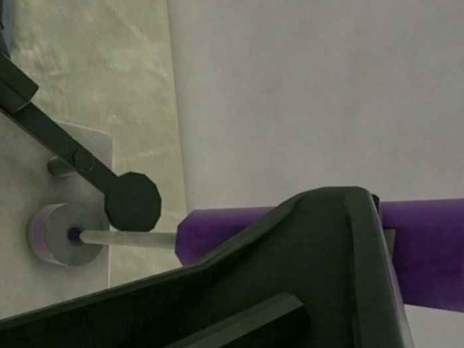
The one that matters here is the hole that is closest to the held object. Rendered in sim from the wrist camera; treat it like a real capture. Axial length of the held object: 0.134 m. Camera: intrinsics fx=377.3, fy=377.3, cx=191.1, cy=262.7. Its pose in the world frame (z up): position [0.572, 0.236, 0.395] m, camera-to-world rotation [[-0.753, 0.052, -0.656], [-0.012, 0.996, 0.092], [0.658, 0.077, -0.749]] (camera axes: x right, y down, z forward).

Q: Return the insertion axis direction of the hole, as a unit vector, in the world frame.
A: [0.00, 0.00, -1.00]

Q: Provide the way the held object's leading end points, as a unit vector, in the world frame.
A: [0.01, 0.00, -1.00]

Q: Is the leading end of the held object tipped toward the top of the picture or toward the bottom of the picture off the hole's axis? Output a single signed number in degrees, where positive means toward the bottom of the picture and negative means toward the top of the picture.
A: 0

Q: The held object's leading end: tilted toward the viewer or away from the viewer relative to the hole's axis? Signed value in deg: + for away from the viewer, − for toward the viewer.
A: -1

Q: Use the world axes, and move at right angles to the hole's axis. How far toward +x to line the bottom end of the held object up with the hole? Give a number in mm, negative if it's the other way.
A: -2

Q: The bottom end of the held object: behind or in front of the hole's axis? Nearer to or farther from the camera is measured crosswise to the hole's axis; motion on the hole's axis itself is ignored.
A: in front

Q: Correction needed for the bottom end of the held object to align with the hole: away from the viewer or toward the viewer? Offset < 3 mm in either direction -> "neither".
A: neither

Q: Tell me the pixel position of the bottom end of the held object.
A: (82, 236)

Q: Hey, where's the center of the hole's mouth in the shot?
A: (76, 235)

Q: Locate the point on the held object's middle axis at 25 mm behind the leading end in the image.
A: (113, 238)

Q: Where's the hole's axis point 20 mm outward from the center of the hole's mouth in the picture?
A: (97, 236)

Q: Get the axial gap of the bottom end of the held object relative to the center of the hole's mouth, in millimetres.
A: 11

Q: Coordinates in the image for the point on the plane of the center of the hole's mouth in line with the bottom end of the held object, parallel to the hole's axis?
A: (71, 235)

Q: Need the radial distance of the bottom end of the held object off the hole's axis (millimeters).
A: 2
